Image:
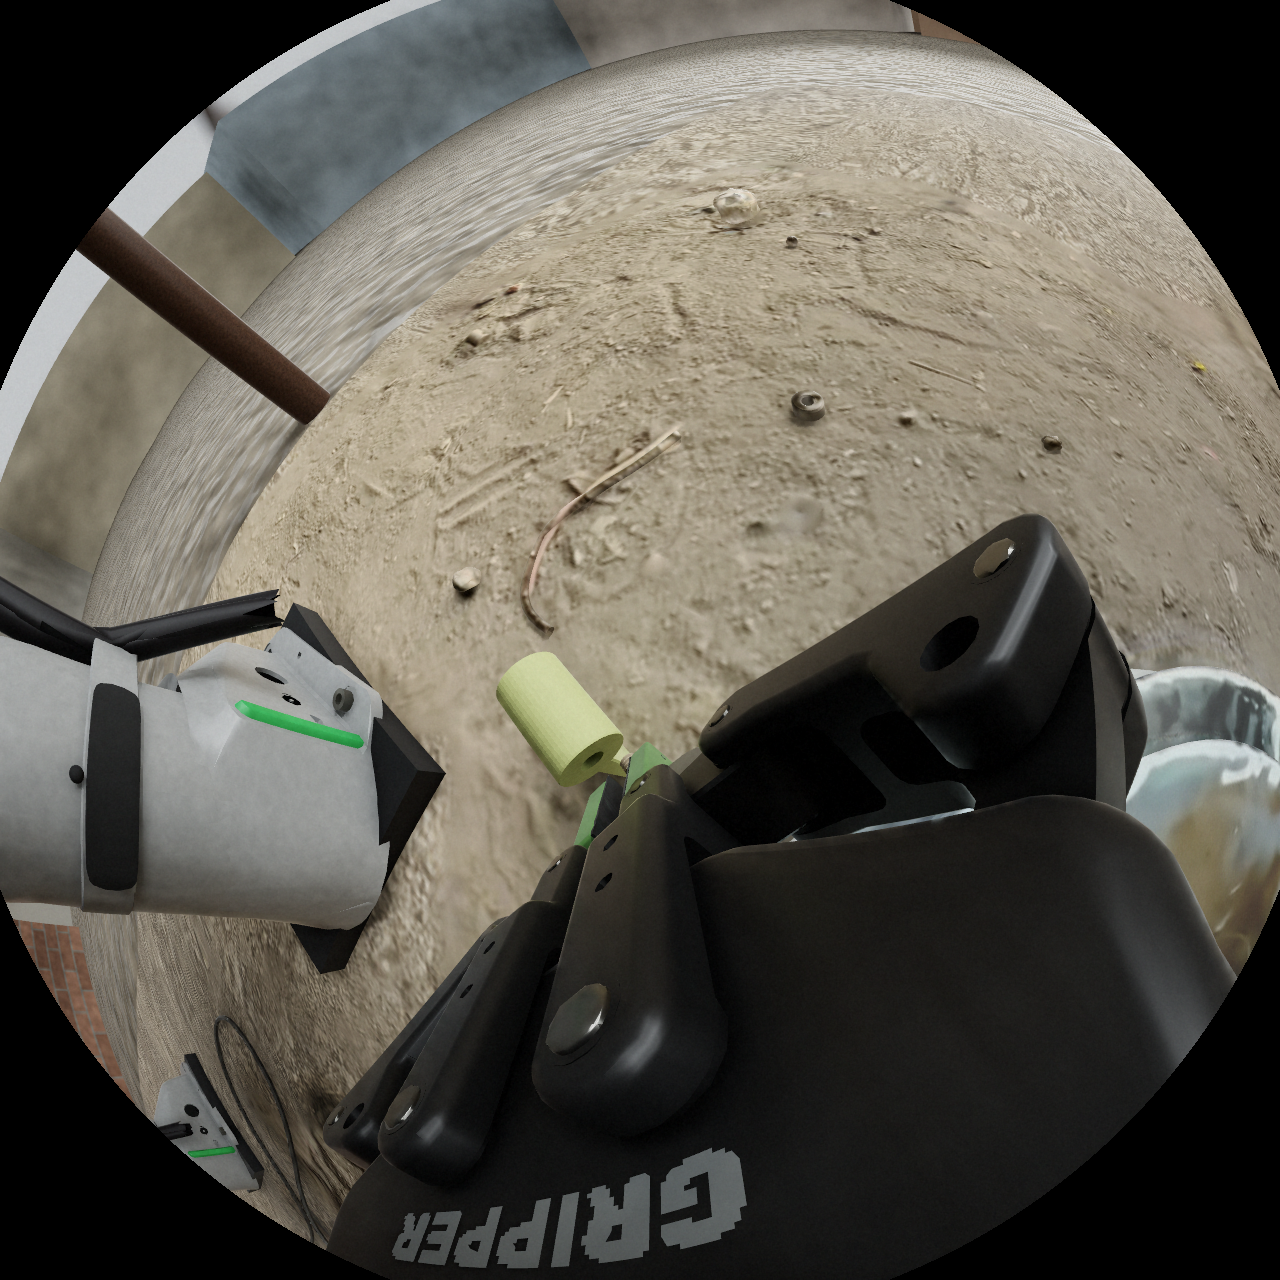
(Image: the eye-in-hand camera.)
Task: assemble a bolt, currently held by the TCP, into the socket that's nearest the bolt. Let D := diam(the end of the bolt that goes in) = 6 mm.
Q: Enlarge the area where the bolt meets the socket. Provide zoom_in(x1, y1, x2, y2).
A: zoom_in(560, 700, 660, 800)
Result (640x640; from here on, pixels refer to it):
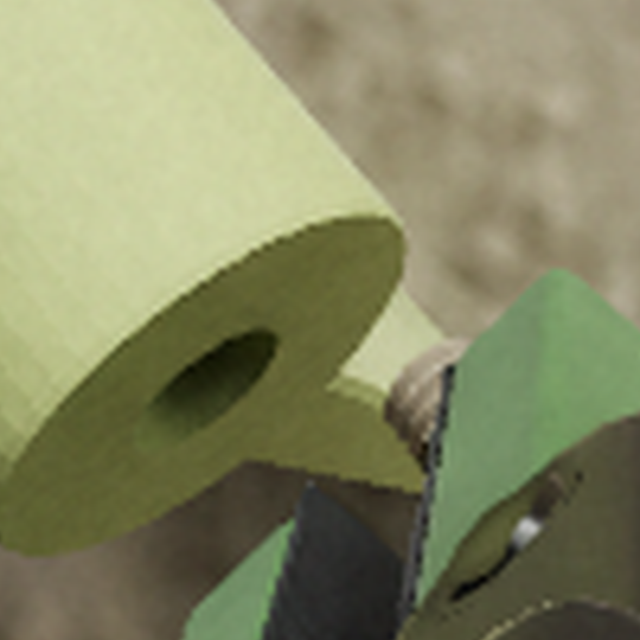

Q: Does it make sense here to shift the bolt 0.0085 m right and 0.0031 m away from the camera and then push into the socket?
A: No. That move goes the wrong way. Swing the bolt's back end 4° right and 11° away from the camera, pivoting on its leading end. Move the bolt 0.0085 m left and 0.0031 m away from the camera. Then push it straight in.
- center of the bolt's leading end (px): (433, 374)
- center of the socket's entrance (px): (205, 390)
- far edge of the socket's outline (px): (226, 411)
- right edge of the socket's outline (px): (276, 333)
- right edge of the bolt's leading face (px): (486, 335)
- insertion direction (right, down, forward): [-0.63, -0.64, 0.44]
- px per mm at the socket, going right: 21.1

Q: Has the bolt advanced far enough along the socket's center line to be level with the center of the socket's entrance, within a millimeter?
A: no
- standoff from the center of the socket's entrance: 0.0074 m
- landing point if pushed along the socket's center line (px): (332, 258)
